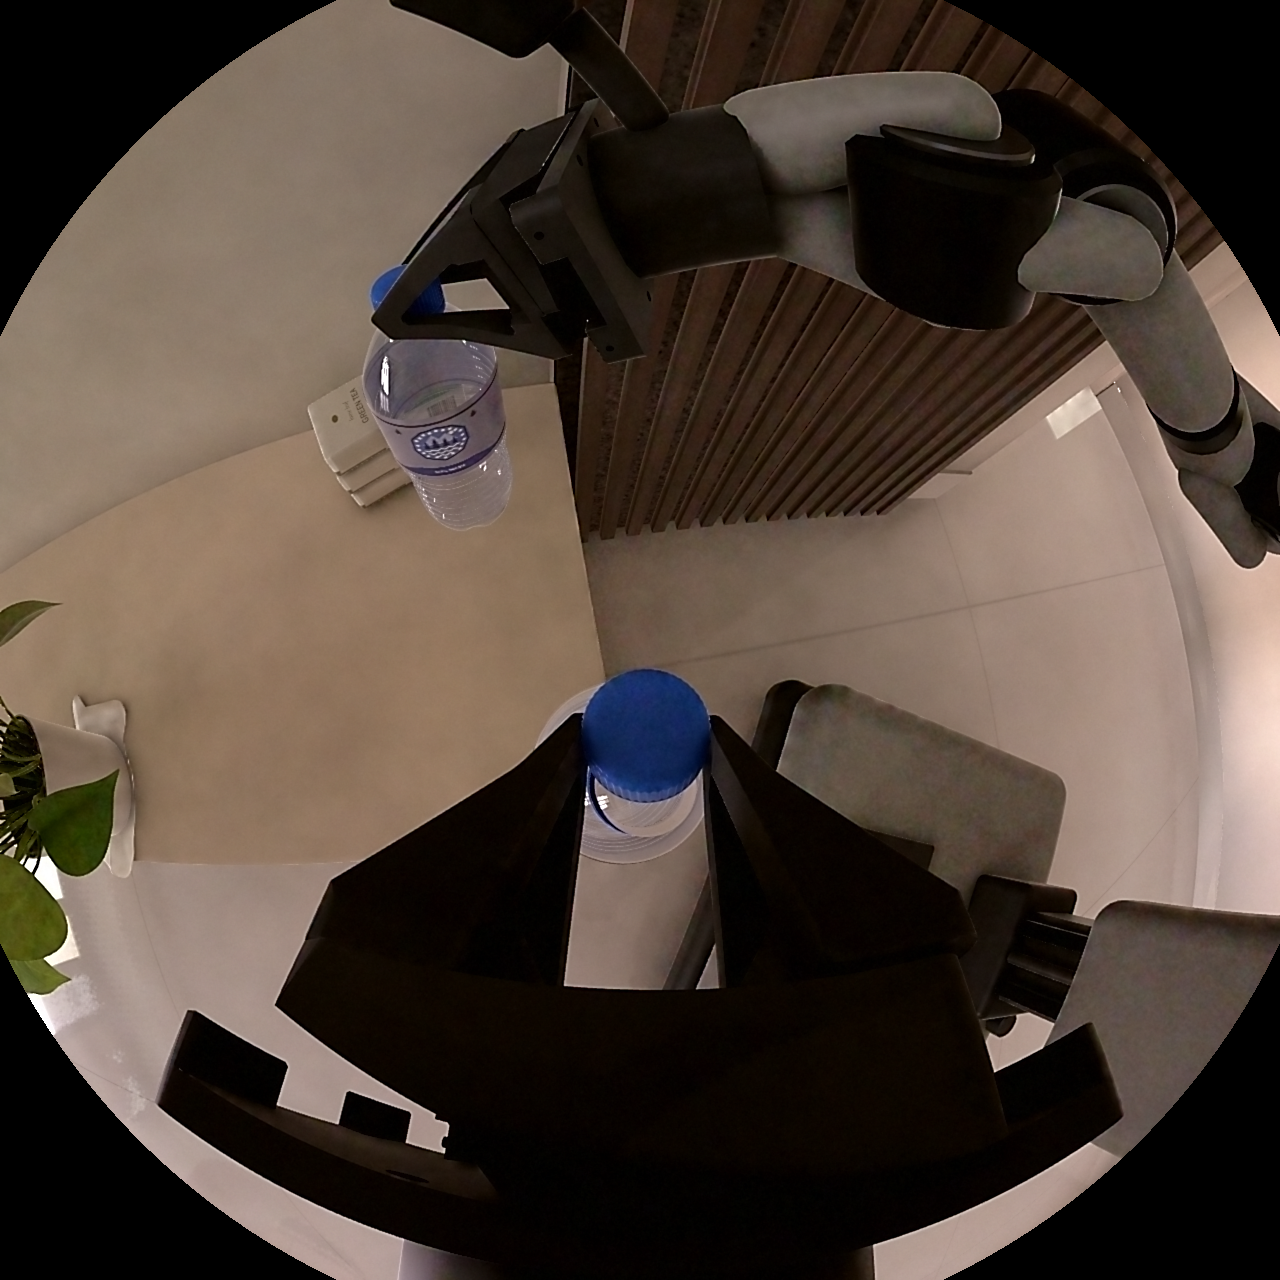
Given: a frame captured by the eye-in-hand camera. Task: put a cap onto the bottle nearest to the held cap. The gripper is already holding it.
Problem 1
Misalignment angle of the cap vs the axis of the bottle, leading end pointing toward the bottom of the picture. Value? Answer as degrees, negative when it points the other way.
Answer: 16

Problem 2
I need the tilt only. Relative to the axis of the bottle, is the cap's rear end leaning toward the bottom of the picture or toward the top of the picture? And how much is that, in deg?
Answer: Up, 16°

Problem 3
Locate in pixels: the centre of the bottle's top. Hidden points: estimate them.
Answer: (647, 788)

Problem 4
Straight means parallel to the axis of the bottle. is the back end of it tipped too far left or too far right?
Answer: left

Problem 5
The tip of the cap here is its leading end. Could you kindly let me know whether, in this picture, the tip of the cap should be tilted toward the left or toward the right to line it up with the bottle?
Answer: The tip should be tilted toward the left.

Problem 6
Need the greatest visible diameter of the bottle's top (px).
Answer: 101 px

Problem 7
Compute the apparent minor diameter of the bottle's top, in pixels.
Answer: 97 px

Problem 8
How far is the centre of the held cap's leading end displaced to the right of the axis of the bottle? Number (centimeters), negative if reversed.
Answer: -0.16

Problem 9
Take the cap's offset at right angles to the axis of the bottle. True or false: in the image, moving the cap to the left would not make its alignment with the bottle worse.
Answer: False

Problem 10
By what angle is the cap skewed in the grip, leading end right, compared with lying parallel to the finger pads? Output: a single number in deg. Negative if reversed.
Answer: 0

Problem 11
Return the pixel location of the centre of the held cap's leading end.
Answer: (645, 742)

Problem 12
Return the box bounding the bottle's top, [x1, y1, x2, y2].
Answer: [597, 738, 696, 836]

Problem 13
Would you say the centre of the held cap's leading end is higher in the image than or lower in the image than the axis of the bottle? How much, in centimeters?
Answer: Higher, 1.18 cm

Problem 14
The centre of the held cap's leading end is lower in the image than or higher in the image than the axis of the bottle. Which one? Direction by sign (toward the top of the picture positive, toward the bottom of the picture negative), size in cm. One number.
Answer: 1.18

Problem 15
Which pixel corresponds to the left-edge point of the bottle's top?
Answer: (596, 788)

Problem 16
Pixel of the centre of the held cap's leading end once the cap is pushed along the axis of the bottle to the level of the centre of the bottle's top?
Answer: (641, 742)

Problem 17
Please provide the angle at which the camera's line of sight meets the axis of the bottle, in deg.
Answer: 11°

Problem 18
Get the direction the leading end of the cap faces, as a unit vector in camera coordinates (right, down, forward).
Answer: [0.01, 0.46, 0.89]

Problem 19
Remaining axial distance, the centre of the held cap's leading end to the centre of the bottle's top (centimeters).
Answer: Hard to tell from nearly end-on: about 0.00 to 1.20 cm. A side view would settle it.

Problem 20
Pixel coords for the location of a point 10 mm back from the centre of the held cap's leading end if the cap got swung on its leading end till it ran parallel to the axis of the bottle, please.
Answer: (652, 742)

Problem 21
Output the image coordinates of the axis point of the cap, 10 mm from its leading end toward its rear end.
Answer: (645, 730)
